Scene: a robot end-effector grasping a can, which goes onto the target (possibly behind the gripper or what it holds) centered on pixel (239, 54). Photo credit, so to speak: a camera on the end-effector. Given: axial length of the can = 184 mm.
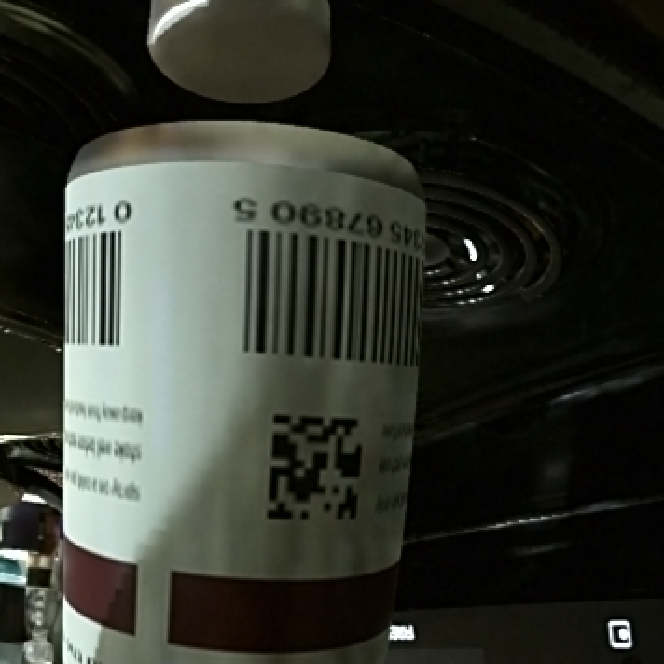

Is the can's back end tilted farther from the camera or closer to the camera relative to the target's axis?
farther
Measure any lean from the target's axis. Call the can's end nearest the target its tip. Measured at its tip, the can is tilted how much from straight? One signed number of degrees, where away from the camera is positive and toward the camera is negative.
-23°
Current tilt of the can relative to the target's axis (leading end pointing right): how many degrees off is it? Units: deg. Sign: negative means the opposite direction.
-2
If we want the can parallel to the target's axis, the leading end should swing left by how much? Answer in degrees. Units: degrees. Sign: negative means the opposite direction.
-2
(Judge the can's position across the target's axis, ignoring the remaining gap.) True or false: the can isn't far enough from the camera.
False
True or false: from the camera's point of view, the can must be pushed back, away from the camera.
False
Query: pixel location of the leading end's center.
[246, 158]
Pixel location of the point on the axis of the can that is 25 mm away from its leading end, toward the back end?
[243, 318]
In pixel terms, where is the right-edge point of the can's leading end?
[414, 174]
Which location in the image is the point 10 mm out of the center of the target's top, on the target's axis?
[237, 104]
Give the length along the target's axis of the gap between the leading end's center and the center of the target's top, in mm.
12
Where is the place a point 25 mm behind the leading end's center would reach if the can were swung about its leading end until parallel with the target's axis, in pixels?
[239, 302]
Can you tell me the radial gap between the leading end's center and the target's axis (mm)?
12
